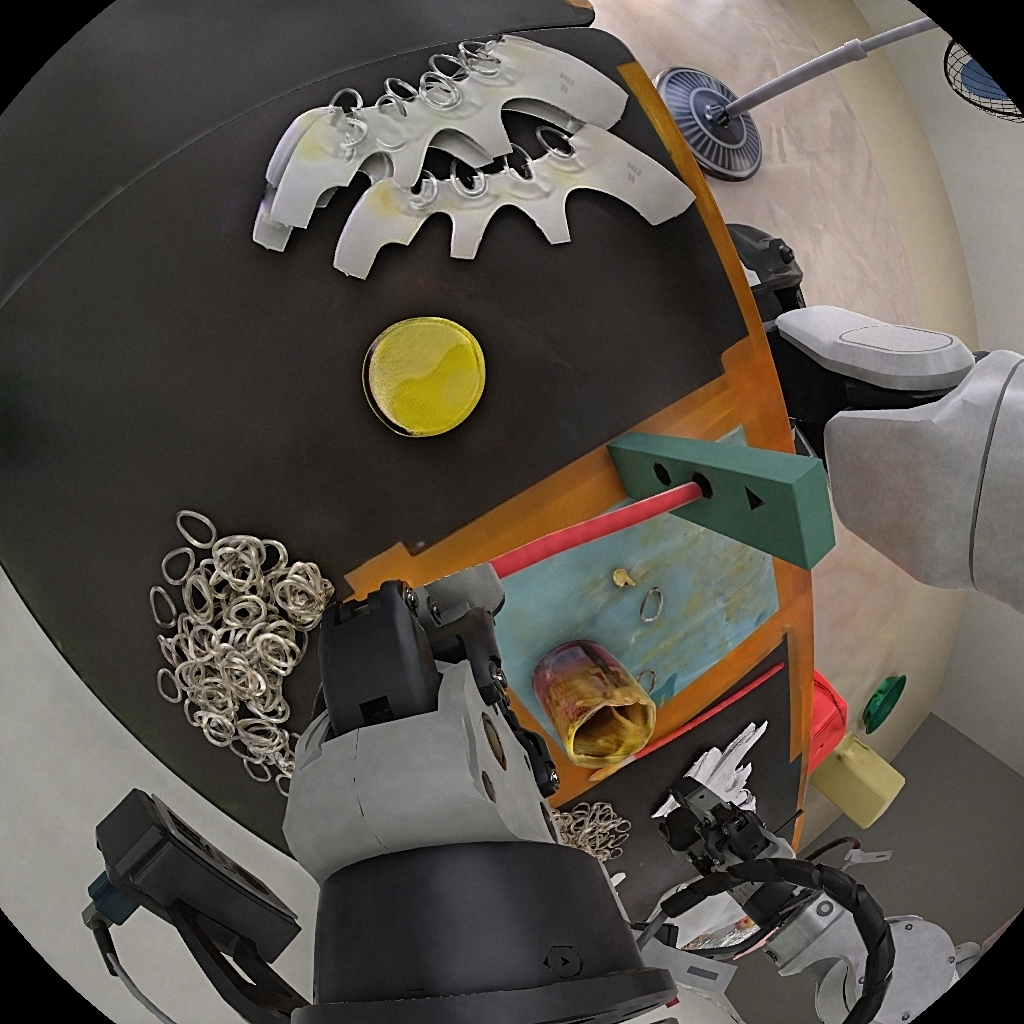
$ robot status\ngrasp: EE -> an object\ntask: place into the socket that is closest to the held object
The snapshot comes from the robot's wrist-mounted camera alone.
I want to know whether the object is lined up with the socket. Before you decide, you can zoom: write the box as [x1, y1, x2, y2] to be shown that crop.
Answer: [630, 460, 730, 560]
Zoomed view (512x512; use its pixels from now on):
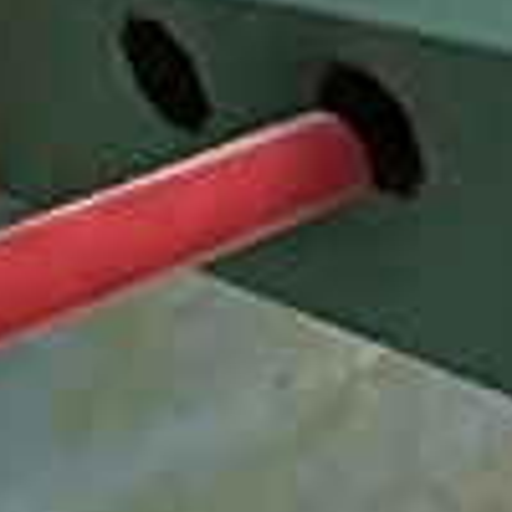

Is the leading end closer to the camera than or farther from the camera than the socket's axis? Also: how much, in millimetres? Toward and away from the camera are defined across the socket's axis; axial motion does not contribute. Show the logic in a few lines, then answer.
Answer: Leading end at (341, 151), socket at (370, 130)
Gap along the axis ≈ 1.1 mm
Pushed straight in, it lands at (349, 145)
Its miss has a component of 26.1 px farther from the camera
Scale that way ≈ 5.06 px/mm
Offset = 26.1 / 5.06 = 5.2 mm
=> 5.2 mm farther

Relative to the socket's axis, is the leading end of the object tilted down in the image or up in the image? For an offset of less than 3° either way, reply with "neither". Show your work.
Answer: Leading end at (341, 151)
30 mm back along its center line: (85, 274)
If it were straight, that would be at (95, 316)
The difference has a component of 39.8 px up in the image
At about 11.23 px/mm, that's 39.8 / 11.23 = 3.5 mm
Its rear end leans asin(3.5 / 30) = 7° that way, so its leading end points down in the image
=> Down
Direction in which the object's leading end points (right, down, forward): [0.91, -0.38, 0.17]
